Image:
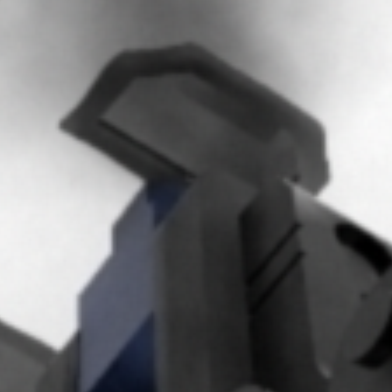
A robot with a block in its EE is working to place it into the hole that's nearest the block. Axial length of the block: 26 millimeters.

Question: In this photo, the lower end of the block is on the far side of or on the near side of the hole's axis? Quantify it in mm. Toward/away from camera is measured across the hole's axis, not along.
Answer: 7.3 mm to the far side

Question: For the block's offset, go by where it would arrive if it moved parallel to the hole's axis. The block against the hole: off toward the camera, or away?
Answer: away

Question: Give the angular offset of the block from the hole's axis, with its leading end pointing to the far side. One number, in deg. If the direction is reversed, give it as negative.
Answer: 7

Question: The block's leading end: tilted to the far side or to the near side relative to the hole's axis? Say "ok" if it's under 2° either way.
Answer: Far side

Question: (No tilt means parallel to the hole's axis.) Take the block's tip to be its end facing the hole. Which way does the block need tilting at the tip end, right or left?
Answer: Right

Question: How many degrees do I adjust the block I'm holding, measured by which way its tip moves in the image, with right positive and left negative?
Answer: 6°

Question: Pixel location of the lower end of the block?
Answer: (209, 236)

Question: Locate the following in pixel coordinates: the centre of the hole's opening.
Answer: (211, 139)

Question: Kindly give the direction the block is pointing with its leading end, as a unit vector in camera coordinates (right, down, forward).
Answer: [-0.07, -0.54, 0.84]

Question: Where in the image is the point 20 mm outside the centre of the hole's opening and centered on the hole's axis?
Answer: (195, 282)

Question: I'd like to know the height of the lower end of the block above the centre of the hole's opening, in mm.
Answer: 5.1

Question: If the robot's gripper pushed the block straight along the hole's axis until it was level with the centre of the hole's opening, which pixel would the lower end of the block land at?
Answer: (213, 201)

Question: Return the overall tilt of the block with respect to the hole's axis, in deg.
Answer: 9
